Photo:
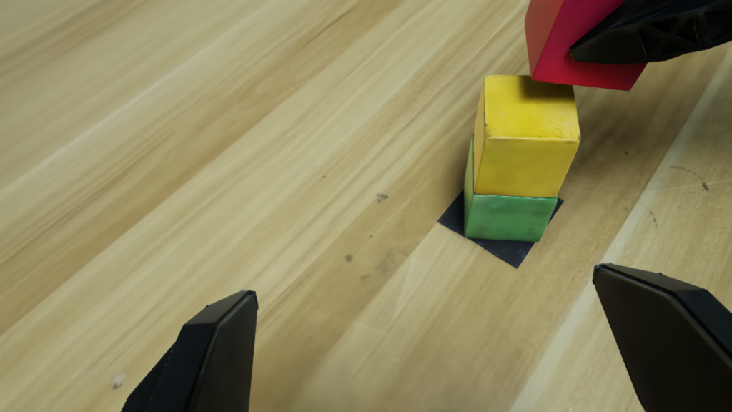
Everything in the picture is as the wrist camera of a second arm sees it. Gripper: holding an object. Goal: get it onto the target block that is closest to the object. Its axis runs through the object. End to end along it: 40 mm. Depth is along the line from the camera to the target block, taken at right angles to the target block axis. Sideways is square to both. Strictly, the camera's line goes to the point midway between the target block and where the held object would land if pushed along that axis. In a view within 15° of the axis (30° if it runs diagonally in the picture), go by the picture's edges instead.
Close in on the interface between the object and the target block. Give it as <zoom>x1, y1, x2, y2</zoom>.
<zoom>440, 0, 730, 290</zoom>
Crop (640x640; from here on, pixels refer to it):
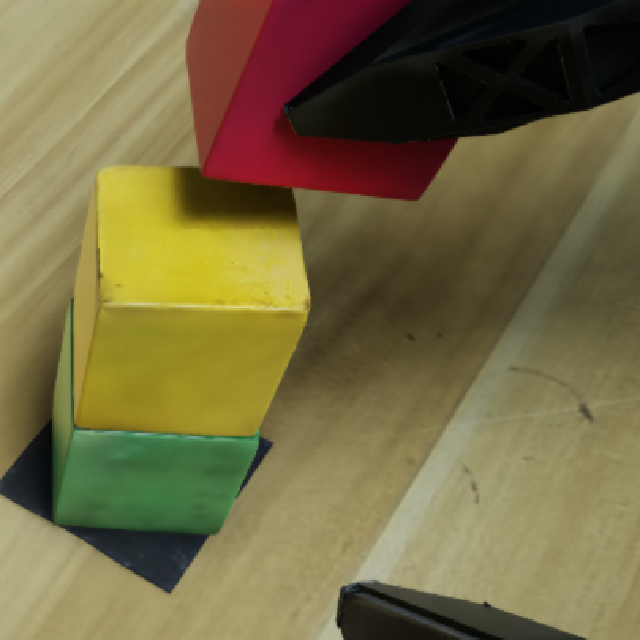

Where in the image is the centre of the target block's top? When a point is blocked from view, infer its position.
(198, 232)

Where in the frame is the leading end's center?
(294, 120)

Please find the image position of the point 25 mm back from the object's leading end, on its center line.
(351, 1)

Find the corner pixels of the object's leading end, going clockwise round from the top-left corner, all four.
(182, 45), (379, 67), (418, 204), (199, 180)

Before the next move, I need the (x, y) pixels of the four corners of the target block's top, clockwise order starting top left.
(93, 161), (289, 166), (318, 312), (99, 303)

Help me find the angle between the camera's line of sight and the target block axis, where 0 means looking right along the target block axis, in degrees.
47.5 deg

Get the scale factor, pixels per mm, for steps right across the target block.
5.4

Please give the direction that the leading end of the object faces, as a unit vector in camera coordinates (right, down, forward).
[-0.05, 0.56, 0.82]

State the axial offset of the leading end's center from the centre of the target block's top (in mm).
12.9 mm

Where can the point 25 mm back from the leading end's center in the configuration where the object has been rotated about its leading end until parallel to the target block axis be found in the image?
(335, 0)

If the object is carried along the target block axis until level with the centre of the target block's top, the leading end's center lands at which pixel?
(275, 173)

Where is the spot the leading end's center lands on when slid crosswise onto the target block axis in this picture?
(213, 180)

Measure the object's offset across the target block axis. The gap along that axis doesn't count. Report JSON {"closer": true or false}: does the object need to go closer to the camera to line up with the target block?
{"closer": true}

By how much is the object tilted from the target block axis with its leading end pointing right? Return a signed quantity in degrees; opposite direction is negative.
-5.7

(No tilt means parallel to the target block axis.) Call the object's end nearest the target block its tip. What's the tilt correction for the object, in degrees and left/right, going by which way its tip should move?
5.7° right

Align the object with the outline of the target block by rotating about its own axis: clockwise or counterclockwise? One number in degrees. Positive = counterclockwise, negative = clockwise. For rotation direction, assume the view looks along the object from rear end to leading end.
0.1
